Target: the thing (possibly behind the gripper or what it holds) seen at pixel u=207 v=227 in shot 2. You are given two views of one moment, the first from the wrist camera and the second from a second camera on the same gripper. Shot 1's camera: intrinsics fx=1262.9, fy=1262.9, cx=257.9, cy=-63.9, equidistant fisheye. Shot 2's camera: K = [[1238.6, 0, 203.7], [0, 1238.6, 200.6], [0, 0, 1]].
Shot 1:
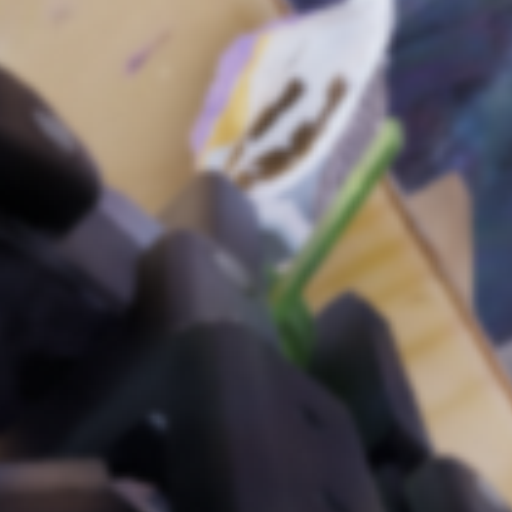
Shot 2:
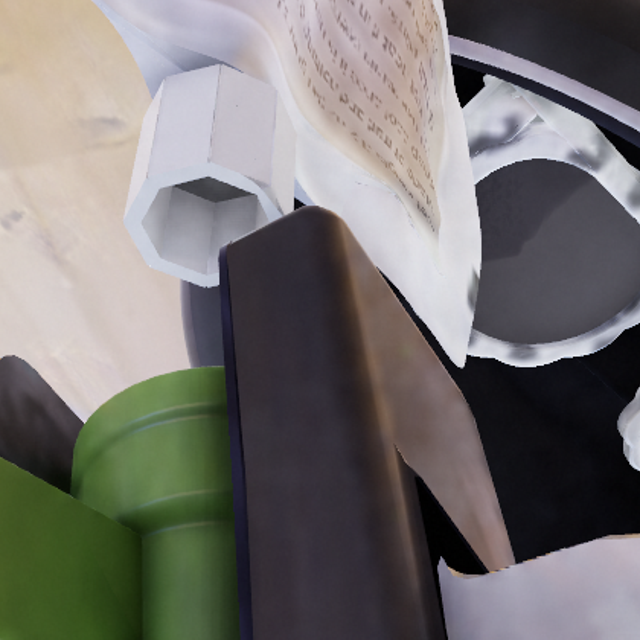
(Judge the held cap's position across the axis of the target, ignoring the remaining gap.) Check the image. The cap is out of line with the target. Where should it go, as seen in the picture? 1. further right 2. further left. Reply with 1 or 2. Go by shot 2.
2
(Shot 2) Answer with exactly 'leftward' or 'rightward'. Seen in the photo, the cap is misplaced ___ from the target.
rightward
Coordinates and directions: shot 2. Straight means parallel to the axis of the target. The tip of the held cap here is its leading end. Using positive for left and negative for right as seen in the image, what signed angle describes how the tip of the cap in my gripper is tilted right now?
4°
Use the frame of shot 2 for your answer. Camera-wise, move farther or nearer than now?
Nearer
